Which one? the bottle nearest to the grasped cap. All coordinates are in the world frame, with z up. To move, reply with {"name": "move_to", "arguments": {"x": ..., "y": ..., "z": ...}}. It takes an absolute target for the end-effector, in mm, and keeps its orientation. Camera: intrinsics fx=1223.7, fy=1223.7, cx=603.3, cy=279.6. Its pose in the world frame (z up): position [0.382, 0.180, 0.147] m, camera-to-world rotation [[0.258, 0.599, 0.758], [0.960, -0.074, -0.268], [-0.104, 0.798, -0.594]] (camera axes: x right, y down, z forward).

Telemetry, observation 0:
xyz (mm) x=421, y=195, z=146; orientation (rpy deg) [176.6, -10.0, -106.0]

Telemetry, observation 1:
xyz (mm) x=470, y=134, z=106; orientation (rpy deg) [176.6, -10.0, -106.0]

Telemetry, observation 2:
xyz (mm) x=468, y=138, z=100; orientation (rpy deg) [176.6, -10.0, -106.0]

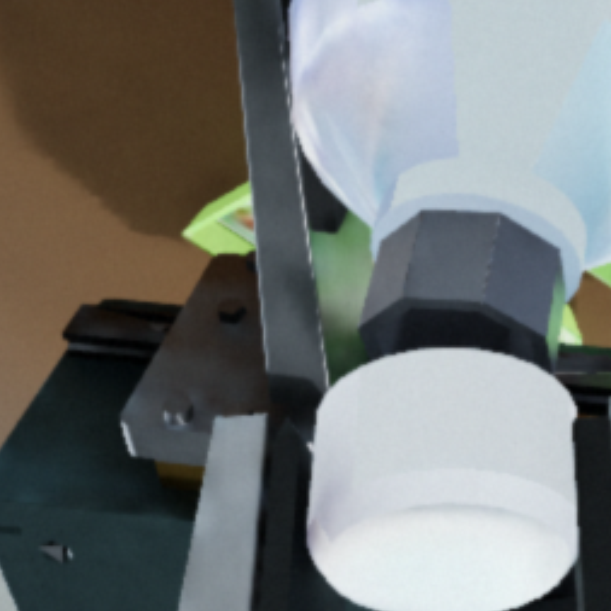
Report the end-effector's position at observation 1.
x=470, y=134, z=106

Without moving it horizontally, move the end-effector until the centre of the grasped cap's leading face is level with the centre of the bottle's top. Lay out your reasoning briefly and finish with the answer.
Now at x=468, y=138, z=100
Move by x=0, y=0, z=-5
x: 468 + 0 = 468
y: 138 + 0 = 138
z: 100 - 5 = 95
Answer: {"name": "move_to", "arguments": {"x": 468, "y": 138, "z": 95}}
